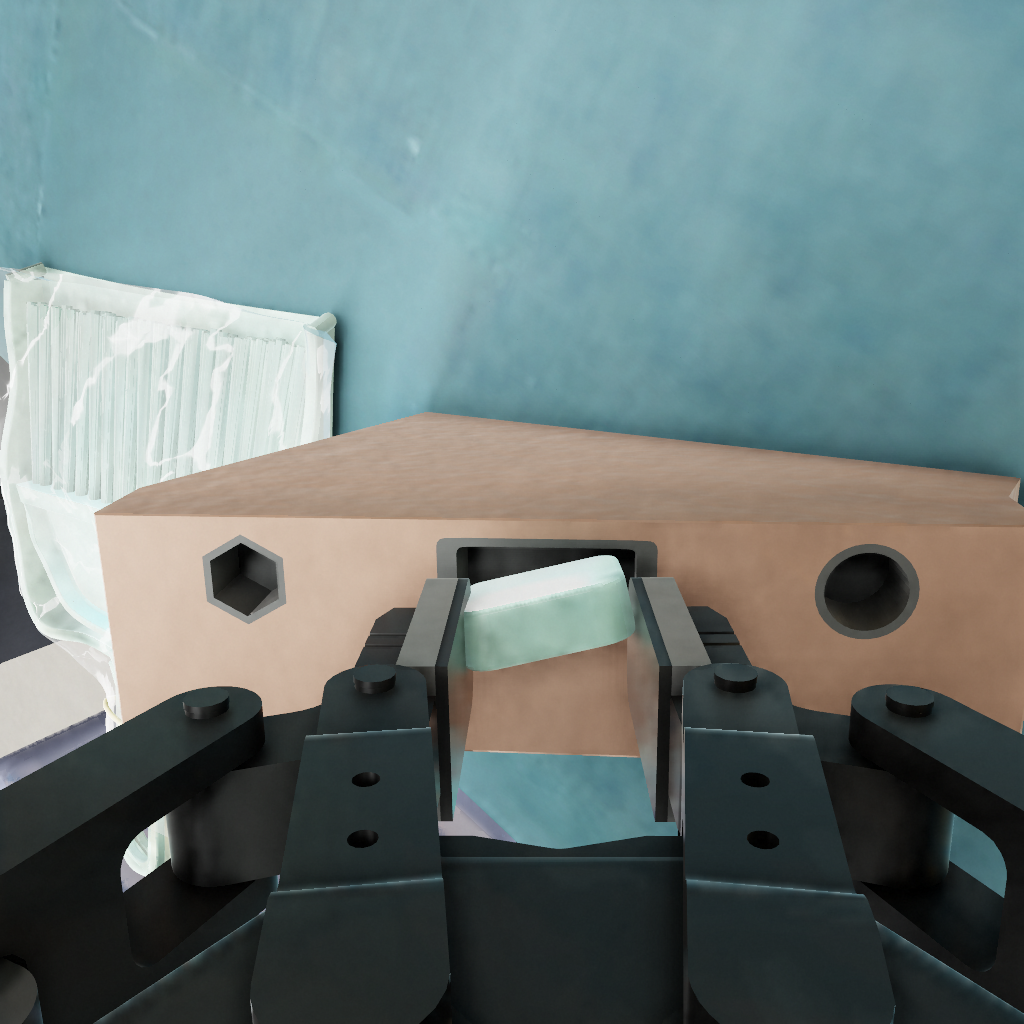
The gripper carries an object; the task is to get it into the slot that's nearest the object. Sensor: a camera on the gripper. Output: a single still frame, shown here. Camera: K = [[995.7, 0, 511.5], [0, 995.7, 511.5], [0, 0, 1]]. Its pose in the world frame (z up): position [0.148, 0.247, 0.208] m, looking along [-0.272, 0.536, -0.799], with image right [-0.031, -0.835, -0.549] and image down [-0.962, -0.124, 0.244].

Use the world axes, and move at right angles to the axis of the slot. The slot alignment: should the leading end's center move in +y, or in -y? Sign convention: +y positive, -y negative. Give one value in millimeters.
0
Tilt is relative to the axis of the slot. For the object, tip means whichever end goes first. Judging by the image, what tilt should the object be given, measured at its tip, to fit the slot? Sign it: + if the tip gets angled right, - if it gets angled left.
2°
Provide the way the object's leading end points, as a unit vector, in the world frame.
[-0.16, 0.52, -0.84]
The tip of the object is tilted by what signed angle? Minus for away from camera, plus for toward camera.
-10°
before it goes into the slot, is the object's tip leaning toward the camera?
no
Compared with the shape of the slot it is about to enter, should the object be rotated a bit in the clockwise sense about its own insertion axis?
Yes
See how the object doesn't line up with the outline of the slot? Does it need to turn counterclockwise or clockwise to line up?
clockwise
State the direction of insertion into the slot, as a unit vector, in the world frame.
[0.00, 0.46, -0.89]
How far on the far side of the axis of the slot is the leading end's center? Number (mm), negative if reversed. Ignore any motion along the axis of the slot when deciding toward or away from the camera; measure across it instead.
1
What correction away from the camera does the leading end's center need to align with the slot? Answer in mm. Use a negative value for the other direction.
-1
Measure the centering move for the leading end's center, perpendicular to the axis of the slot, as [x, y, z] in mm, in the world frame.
[0.5, -0.1, 0.0]
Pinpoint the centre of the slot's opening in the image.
(545,585)
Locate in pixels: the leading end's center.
(543,596)
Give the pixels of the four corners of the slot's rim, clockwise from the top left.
(456,546), (636,549), (635,625), (458,621)
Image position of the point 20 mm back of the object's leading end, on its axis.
(543,623)
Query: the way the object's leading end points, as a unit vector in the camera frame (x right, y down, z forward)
[0.03, -0.11, 0.99]
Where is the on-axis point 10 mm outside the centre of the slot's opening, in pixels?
(541,607)
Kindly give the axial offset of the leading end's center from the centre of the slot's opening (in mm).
4 mm
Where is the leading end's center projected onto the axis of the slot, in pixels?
(544,593)
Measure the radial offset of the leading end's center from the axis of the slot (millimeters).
1 mm
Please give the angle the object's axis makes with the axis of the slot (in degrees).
10 degrees
